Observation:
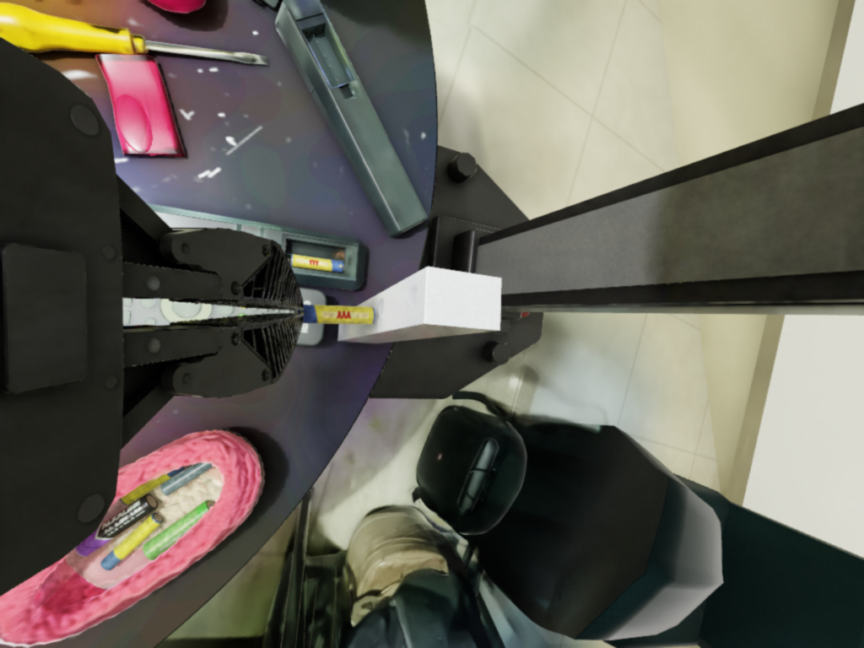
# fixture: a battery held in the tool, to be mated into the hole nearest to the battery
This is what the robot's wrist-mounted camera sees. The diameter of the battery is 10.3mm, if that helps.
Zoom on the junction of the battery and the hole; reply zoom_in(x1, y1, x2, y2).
zoom_in(300, 270, 400, 370)
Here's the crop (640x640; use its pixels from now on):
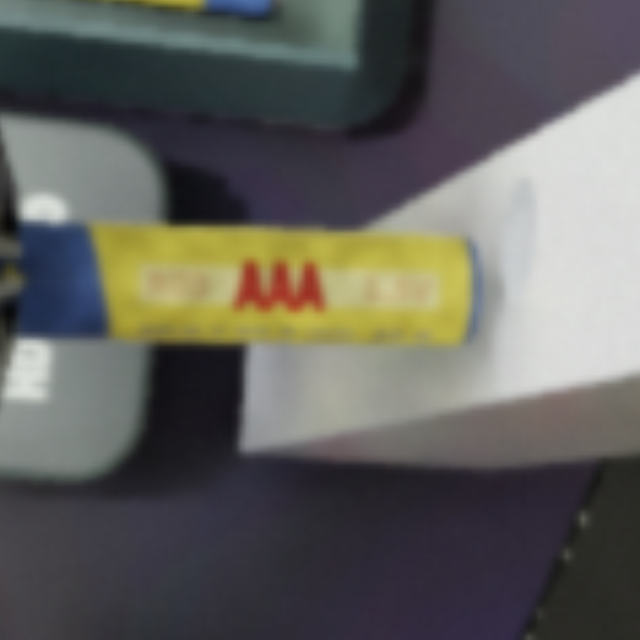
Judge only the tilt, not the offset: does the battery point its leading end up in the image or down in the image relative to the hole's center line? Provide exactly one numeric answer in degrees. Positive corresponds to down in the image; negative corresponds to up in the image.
-4
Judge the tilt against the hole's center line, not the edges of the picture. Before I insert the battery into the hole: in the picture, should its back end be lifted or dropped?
Lifted
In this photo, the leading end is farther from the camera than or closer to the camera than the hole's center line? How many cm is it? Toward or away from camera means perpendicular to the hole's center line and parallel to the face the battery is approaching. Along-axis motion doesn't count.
Farther, 0.7 cm
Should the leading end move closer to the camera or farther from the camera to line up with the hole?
Closer
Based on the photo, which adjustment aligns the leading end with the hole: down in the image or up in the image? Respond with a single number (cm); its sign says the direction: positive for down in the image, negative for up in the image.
-0.5
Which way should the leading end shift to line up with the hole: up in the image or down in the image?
Up
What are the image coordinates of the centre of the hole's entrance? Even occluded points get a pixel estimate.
(518, 239)
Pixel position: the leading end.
(471, 291)
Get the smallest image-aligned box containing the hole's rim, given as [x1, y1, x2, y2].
[501, 176, 537, 302]
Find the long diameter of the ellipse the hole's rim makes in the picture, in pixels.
127 px
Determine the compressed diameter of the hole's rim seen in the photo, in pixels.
34 px
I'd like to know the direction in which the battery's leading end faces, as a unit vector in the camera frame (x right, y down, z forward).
[0.93, 0.02, 0.38]
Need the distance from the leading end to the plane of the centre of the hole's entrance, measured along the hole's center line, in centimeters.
0.2 cm
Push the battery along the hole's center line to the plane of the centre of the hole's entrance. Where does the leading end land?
(493, 293)
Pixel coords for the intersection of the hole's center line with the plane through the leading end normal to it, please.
(496, 237)
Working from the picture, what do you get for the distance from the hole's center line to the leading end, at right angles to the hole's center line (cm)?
0.9 cm
